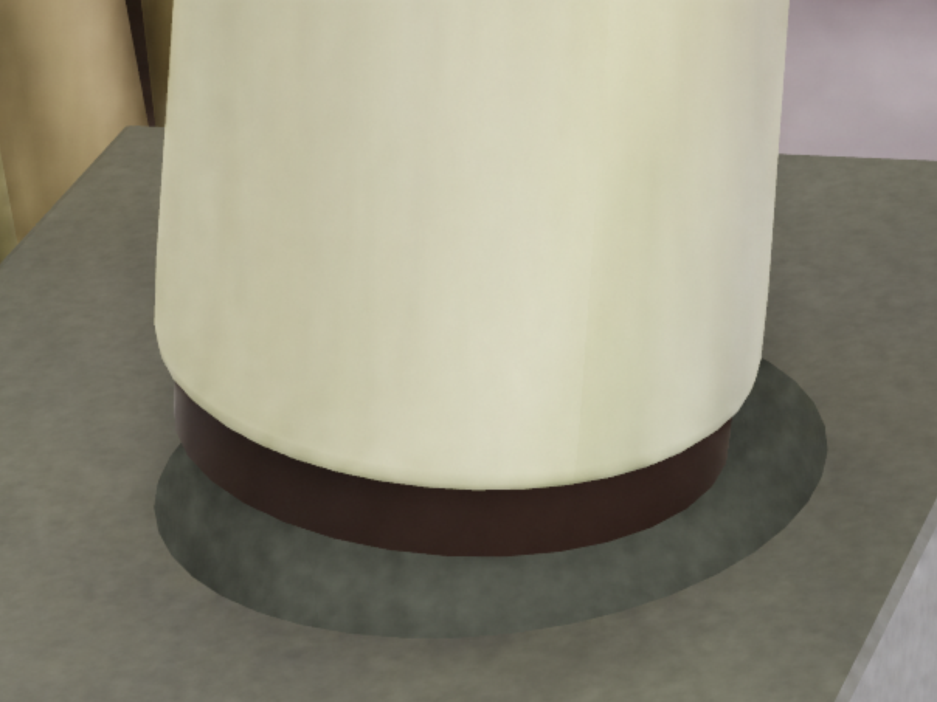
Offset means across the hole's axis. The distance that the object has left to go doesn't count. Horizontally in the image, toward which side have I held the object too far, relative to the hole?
The left.
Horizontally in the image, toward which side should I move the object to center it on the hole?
The right.
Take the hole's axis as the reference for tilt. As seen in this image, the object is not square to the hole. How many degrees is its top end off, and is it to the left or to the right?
9.2 degrees, to the right
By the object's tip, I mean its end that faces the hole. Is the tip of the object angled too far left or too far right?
Too far left
